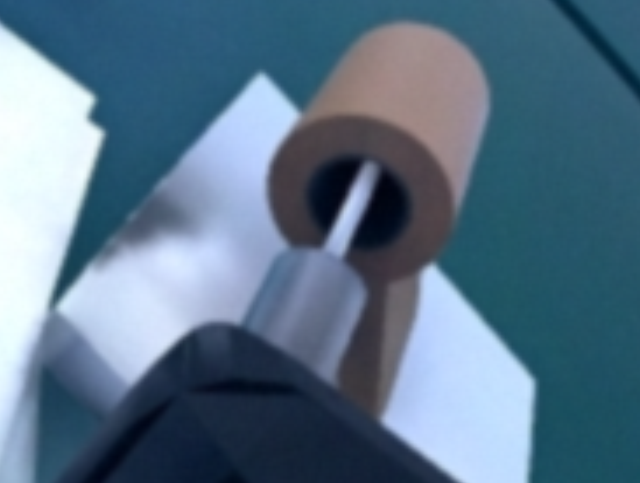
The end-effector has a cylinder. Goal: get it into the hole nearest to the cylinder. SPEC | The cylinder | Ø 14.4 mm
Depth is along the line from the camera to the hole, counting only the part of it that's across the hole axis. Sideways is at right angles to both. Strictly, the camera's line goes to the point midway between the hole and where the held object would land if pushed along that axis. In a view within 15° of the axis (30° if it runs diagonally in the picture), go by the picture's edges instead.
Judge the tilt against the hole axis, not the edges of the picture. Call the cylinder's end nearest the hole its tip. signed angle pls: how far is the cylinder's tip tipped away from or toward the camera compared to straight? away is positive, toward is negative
-14°

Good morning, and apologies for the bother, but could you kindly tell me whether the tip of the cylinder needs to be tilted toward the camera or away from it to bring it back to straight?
Away

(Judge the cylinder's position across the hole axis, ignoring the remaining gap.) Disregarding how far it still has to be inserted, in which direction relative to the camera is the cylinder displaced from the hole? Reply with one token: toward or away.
toward

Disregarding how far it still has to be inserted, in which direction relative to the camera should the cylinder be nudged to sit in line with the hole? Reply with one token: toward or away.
away

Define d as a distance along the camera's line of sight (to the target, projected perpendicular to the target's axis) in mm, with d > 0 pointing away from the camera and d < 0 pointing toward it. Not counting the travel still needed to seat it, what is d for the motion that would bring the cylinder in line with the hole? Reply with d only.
7.9
